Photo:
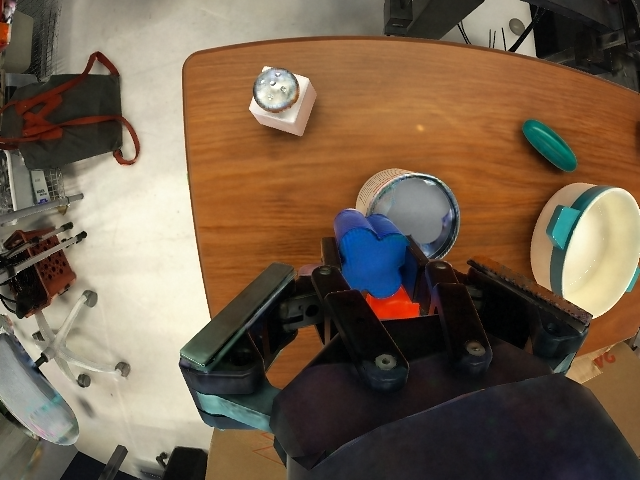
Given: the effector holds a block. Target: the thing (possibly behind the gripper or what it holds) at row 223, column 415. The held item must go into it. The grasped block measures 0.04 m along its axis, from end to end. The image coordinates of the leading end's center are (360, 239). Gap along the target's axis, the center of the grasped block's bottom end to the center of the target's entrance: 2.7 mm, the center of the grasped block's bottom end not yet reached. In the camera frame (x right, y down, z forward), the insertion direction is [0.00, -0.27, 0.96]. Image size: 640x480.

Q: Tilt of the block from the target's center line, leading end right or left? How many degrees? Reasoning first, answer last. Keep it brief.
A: Leading end at (360, 239)
30 mm back along its center line: (368, 257)
If it were straight, that would be at (367, 254)
The difference has a component of 1.8 px right
At about 1.87 px/mm, that's 1.8 / 1.87 = 1.0 mm
Its tail end leans asin(1.0 / 30) = 2° that way, so its leading end points left
=> Left, 2°
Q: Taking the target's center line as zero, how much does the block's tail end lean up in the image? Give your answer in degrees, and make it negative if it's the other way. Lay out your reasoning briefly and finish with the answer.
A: Leading end at (360, 239)
30 mm back along its center line: (368, 257)
If it were straight, that would be at (367, 254)
The difference has a component of 2.9 px down in the image
At about 1.8 px/mm, that's 2.9 / 1.8 = 1.6 mm
Its tail end leans asin(1.6 / 30) = 3° that way, so its leading end points up in the image
=> -3
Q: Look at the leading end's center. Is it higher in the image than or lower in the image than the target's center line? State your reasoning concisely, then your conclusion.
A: Leading end at (360, 239), target at (415, 223)
Gap along the axis ≈ 2.7 mm
Pushed straight in, it lands at (359, 238)
Its miss has a component of 15.1 px down in the image
Scale that way ≈ 1.55 px/mm
Offset = 15.1 / 1.55 = 9.7 mm
=> Lower
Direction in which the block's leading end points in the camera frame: [-0.04, -0.32, 0.95]
